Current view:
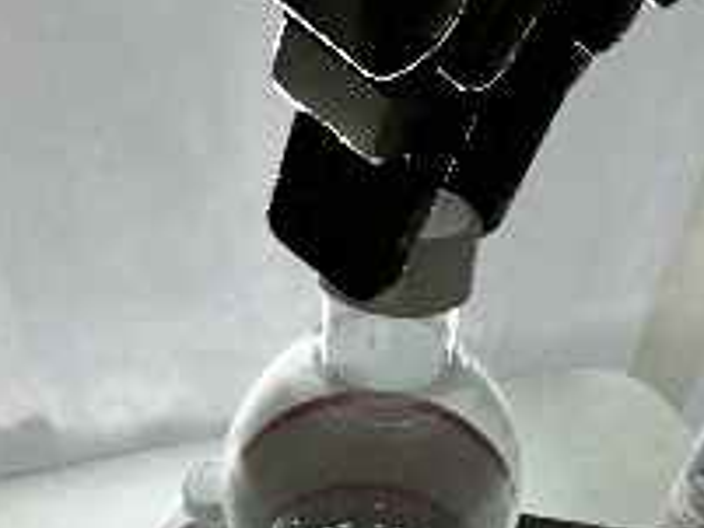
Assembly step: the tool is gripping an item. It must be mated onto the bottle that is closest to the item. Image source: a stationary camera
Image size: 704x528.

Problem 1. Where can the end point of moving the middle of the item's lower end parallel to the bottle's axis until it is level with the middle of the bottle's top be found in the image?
(387, 344)

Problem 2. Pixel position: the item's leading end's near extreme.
(390, 317)

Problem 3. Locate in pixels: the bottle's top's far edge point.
(392, 300)

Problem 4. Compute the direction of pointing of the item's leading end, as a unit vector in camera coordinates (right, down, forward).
[-0.16, 0.81, 0.57]

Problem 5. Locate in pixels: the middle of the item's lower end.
(394, 276)

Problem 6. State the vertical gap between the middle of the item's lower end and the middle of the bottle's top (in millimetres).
15.6 mm

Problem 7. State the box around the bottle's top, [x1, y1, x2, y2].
[309, 300, 463, 401]

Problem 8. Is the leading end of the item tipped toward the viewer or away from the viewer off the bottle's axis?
Toward

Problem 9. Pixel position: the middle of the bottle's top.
(387, 347)

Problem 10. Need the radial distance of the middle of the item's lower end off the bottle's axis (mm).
0.9 mm
